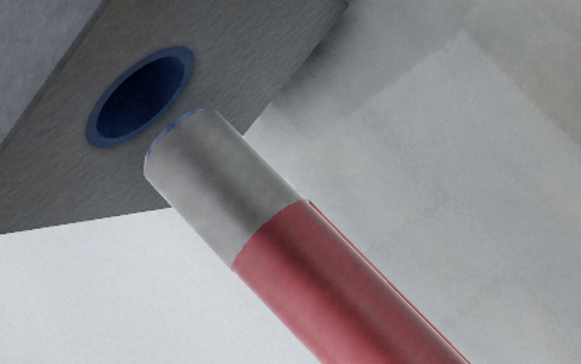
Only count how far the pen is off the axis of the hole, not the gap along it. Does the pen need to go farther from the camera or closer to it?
Closer to the camera, by 3.0 mm.
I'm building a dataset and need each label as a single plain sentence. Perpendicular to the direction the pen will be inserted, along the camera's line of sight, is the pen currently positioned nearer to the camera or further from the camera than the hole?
It is positioned further from the camera.
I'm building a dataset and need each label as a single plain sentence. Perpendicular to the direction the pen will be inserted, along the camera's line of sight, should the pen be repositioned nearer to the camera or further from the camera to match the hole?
It should be repositioned nearer to the camera.
